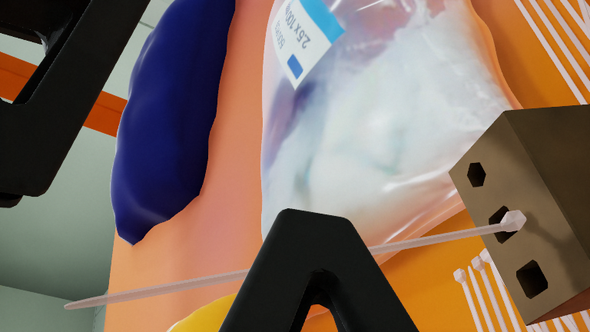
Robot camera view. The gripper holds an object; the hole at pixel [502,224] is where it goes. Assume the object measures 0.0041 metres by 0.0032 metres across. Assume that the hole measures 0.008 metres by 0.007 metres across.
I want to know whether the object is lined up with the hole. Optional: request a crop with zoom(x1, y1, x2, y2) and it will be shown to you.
zoom(360, 90, 590, 320)
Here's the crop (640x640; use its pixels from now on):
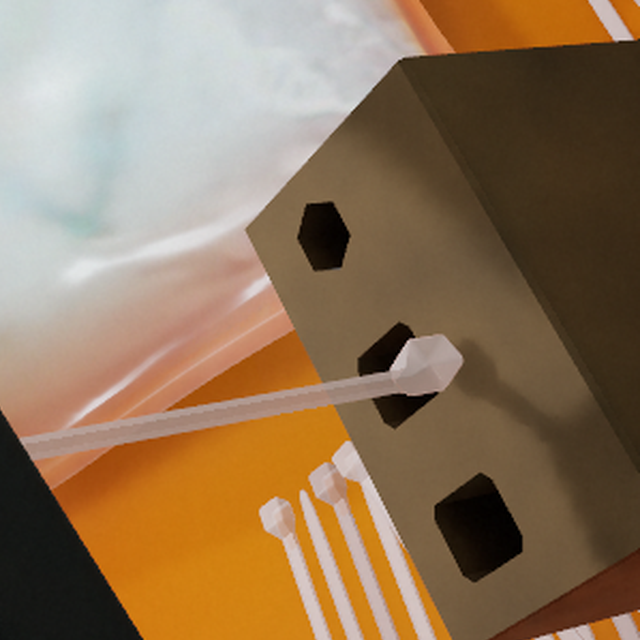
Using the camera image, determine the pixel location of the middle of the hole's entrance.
(396, 375)
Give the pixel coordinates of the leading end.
(446, 361)
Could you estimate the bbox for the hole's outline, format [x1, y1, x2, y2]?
[352, 316, 443, 433]
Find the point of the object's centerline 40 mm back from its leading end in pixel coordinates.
(30, 436)
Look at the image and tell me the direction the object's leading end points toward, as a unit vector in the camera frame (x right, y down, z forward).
[0.90, -0.10, 0.43]
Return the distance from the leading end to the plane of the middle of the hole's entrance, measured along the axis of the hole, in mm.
1.5 mm
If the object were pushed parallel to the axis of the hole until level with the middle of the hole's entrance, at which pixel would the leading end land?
(459, 359)
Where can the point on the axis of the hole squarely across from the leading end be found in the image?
(383, 378)
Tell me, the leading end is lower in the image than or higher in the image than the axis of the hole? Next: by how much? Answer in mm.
Higher, 0.5 mm
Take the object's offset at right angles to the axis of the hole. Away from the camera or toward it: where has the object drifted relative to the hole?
Toward it
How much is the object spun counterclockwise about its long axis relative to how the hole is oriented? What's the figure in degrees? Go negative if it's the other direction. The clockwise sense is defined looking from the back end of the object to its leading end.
14
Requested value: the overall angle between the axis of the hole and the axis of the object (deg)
1°
